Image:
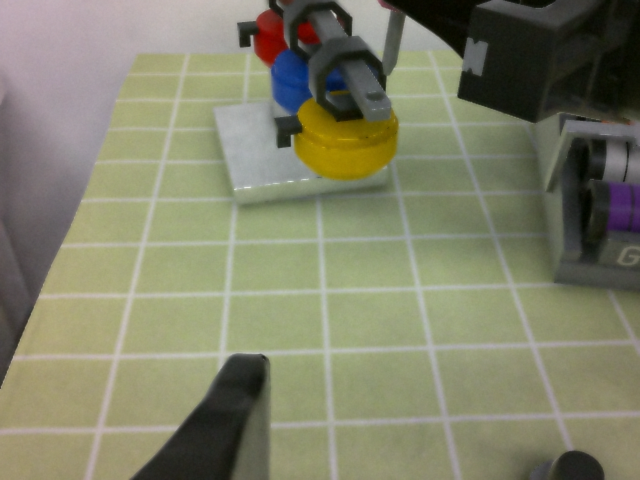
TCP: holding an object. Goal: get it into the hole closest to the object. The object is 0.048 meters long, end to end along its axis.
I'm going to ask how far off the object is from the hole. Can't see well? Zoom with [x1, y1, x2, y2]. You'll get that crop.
[310, 0, 460, 150]
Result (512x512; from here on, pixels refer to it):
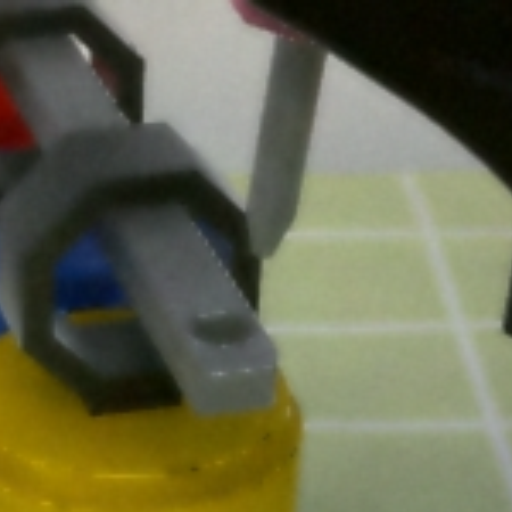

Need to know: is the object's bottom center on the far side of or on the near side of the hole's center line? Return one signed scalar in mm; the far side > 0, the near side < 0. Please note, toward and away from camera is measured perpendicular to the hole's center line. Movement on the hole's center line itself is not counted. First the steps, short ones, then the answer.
Bottom at (262, 255), hole at (221, 327)
Gap along the axis ≈ 9.1 mm
Pushed straight in, it lands at (257, 333)
Its miss has a component of 5.1 px to the near side
Scale that way ≈ 4.48 px/mm
Offset = 5.1 / 4.48 = 1.1 mm
Final answer: -1.1

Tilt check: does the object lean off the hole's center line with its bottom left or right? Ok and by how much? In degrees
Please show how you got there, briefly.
Bottom at (262, 255)
20 mm back along its center line: (296, 72)
If it were straight, that would be at (275, 72)
The difference has a component of 21.0 px right
At about 10.04 px/mm, that's 21.0 / 10.04 = 2.1 mm
Its rear end leans asin(2.1 / 20) = 6° that way, so its bottom points left
Final answer: left, 6 degrees
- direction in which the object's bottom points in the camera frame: [-0.11, 0.77, 0.63]
